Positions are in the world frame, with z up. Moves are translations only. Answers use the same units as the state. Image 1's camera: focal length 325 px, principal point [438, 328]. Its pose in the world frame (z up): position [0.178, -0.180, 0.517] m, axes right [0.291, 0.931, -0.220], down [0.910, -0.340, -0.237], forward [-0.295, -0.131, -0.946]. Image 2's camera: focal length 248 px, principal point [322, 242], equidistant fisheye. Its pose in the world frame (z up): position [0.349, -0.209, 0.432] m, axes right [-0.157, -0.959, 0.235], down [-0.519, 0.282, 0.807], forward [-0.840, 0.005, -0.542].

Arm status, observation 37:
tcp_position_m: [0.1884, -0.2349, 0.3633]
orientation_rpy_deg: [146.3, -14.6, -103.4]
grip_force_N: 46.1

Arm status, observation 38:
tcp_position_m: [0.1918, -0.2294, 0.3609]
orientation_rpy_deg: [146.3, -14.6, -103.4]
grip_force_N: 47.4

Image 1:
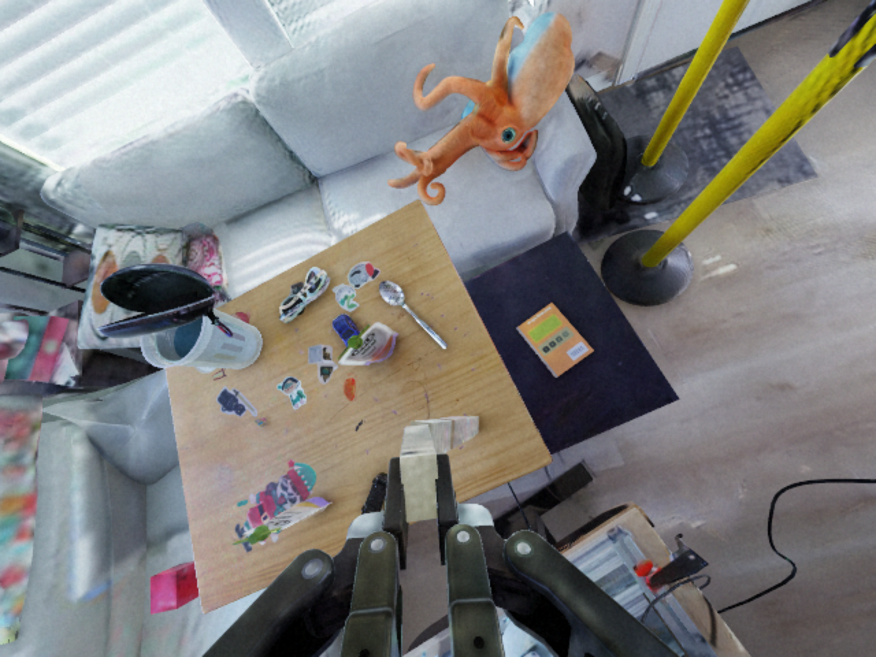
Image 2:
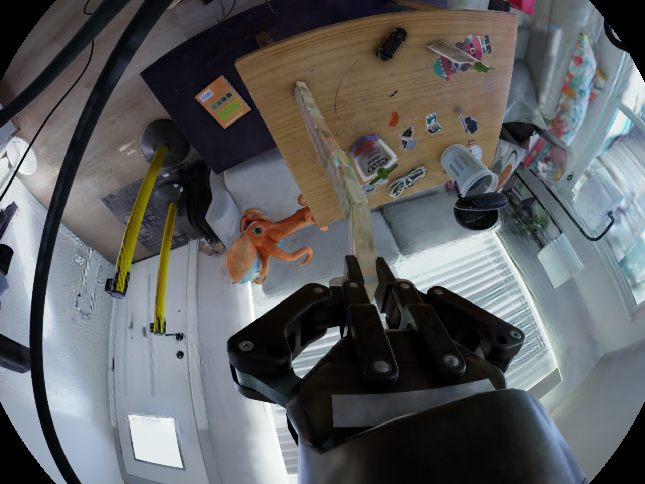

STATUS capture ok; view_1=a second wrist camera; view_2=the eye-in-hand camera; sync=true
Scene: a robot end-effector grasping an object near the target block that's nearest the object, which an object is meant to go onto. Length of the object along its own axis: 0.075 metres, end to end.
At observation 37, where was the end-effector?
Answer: [0.1884, -0.2349, 0.3633]
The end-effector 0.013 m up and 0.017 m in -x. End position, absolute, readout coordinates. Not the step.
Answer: [0.1748, -0.2294, 0.3739]
